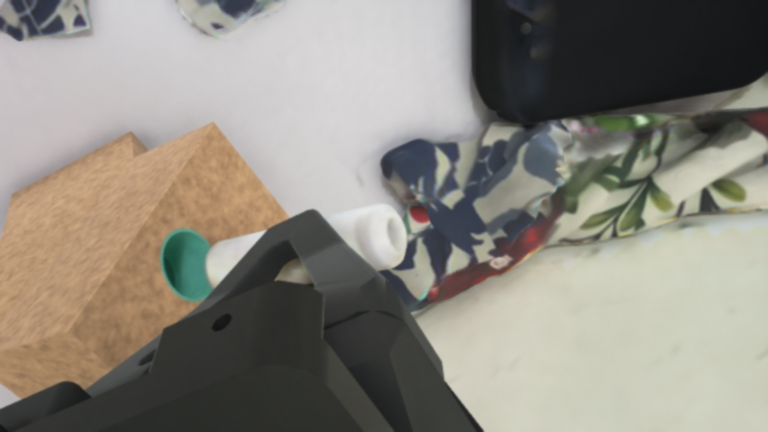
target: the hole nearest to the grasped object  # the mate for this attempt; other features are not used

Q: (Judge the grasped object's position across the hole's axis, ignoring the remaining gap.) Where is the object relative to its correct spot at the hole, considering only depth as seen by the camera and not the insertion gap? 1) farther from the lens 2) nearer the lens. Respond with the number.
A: 1

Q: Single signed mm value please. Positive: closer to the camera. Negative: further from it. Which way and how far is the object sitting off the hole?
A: -7.2

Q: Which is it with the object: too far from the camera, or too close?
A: Too far from the camera, 7.2 mm.

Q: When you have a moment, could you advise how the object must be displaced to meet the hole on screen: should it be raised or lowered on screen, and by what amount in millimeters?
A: Raised, 4.1 mm

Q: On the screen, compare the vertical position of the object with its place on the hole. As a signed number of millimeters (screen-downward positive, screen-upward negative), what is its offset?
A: +4.1 mm

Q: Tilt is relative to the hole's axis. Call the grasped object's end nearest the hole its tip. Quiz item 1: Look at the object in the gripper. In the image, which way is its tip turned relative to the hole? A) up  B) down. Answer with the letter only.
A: A

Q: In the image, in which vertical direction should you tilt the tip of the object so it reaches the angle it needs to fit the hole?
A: Down

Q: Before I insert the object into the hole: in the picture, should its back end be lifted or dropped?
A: Lifted
